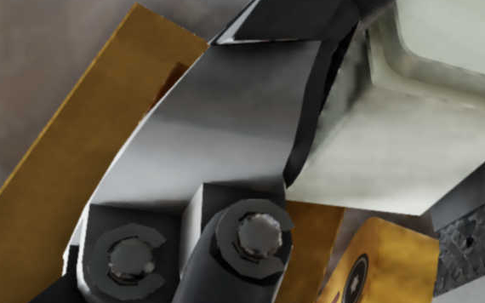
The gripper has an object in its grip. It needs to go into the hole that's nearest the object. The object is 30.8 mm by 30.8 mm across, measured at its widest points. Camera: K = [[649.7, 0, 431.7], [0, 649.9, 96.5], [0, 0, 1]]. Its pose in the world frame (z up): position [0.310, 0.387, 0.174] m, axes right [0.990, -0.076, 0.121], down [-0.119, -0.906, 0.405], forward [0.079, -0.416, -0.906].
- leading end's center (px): [346, 139]
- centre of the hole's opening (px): [216, 158]
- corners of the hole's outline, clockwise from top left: [176, 60], [312, 132], [259, 264], [95, 192]
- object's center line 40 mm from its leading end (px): [455, 15]
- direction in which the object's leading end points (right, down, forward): [-0.53, 0.55, 0.64]
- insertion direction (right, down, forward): [-0.55, 0.44, 0.71]
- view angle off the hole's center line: 27.6 degrees
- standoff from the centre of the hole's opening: 19 mm
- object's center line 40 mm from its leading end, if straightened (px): [459, 42]
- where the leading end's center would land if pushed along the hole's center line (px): [308, 172]
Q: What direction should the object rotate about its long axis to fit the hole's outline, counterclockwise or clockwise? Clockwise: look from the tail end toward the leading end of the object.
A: clockwise
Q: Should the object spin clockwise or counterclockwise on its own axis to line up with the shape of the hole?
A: clockwise
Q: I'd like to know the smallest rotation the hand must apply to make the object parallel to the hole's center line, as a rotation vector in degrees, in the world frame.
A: [7, -4, -2]
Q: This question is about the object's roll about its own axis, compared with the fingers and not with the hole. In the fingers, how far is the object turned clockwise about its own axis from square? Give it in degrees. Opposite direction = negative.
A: -8.8
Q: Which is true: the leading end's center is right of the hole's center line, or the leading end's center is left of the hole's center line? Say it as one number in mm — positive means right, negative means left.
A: 20
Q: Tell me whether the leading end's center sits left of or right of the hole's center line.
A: right
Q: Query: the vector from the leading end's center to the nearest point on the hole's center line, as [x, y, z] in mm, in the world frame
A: [-17.2, 9.3, 6.0]
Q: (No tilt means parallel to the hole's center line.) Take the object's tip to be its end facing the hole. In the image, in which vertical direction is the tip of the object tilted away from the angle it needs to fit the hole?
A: Down
